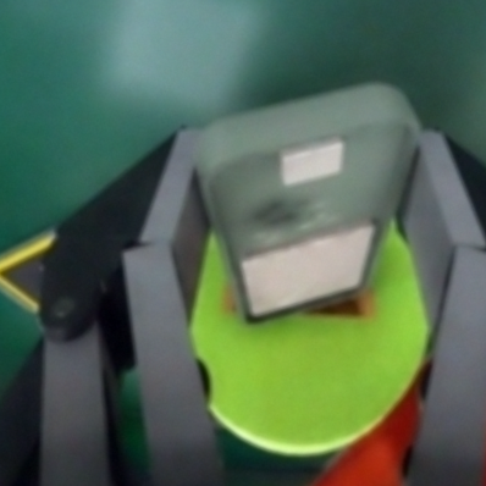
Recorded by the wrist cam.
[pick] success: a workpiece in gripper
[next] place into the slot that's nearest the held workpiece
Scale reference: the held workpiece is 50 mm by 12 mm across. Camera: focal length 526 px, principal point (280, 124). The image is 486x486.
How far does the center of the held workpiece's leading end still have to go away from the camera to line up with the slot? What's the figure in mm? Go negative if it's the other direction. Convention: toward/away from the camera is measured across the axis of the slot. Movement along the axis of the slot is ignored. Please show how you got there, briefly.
Leading end at (302, 296), slot at (299, 296)
Gap along the axis ≈ 4.6 mm
Pushed straight in, it lands at (301, 300)
Its miss has a component of 4.0 px toward the camera
Scale that way ≈ 2.56 px/mm
Offset = 4.0 / 2.56 = 1.6 mm
So: +1.6

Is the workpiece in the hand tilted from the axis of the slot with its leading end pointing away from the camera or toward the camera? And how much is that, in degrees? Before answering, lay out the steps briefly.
If it were straight, the workpiece would be seen about 18° from end-on
It's seen about 18° from end-on
Its back end leans 18 - 18 = 0°
So: 0°

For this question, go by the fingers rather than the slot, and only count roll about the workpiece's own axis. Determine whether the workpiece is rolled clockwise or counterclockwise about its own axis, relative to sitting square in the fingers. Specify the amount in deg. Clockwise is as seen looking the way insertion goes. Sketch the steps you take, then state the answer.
Across its leading end, its midline runs from (249, 312) to (352, 282)
Square in the fingers, that would run from (248, 295) to (356, 298)
So it's rolled about 17° counterclockwise
So: Counterclockwise, 17°

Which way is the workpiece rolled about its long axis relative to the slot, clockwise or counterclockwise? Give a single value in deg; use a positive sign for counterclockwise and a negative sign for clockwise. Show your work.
Across its leading end, its midline runs from (249, 312) to (352, 282)
Matched to the slot, that would run from (248, 294) to (356, 298)
So it's rolled about 18° counterclockwise
So: +18

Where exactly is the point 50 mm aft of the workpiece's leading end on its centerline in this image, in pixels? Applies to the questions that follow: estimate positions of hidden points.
(303, 242)

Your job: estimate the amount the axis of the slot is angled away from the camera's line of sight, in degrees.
18°

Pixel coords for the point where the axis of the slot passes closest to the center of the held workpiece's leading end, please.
(299, 292)
